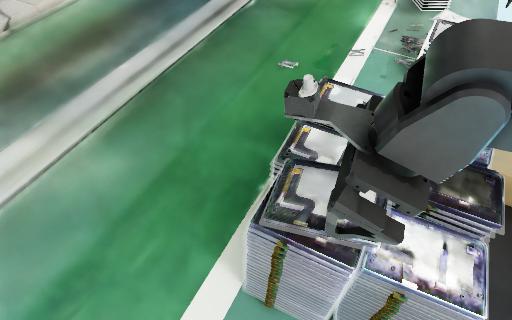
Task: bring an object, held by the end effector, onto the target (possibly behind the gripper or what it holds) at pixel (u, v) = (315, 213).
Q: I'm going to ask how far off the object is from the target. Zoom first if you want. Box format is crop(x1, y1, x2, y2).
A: crop(200, 50, 470, 320)
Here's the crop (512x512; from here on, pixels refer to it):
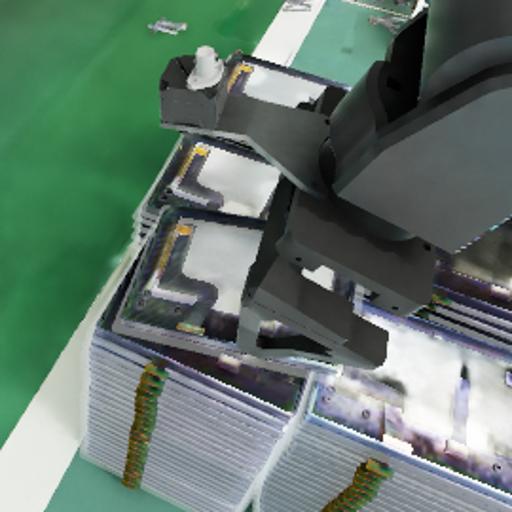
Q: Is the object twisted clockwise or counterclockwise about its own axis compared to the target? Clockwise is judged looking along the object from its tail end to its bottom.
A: Counterclockwise
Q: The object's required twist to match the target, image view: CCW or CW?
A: CW
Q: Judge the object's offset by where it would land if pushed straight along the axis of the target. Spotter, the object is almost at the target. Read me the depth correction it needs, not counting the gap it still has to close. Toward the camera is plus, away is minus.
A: +9 mm
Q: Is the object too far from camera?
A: Yes
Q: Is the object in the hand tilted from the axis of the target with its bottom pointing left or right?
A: Right
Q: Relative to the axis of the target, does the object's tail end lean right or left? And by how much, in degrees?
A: Left, 10 degrees
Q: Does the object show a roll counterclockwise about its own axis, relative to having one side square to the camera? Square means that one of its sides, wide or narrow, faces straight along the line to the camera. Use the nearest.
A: No
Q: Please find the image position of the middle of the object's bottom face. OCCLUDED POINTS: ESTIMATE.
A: (243,284)
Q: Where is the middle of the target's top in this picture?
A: (218,309)
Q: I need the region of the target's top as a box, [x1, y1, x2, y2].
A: [93, 222, 337, 418]
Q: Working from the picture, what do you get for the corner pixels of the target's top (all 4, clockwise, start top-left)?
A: (157,222), (337,292), (295,418), (93,326)
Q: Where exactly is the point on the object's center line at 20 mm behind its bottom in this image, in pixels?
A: (242,263)
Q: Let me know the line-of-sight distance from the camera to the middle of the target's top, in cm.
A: 40.8 cm
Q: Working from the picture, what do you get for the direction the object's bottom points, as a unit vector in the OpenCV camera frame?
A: [0.16, 0.67, 0.72]
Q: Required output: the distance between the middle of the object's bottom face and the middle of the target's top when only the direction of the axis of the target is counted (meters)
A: 0.018 m
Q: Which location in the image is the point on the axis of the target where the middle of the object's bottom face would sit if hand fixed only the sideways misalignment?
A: (223,292)
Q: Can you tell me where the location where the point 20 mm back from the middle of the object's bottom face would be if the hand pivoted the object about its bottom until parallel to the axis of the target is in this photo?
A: (249,263)
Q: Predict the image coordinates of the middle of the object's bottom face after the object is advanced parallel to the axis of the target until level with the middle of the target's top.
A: (238,301)
